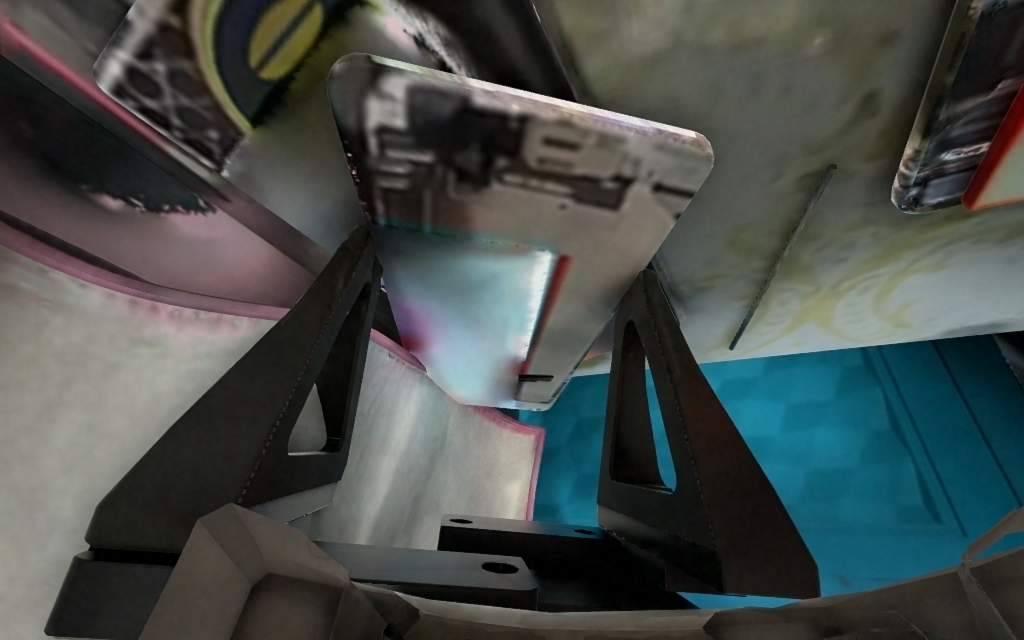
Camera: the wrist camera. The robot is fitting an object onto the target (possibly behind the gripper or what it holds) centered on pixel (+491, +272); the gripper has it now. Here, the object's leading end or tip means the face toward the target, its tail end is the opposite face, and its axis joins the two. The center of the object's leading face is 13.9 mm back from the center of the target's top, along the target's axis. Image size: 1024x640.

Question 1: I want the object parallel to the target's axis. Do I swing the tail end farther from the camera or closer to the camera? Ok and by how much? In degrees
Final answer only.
Farther, 4°
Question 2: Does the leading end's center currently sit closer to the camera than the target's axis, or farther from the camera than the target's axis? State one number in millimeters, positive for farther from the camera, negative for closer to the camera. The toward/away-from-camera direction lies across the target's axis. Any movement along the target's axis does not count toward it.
+7.8
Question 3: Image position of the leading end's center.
(492, 317)
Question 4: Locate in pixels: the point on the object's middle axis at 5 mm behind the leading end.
(491, 328)
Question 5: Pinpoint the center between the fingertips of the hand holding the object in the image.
(508, 258)
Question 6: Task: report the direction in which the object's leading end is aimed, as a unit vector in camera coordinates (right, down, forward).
[0.04, -0.84, 0.54]
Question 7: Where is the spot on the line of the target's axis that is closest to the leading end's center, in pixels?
(488, 305)
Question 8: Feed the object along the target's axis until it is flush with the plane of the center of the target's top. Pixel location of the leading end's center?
(495, 285)
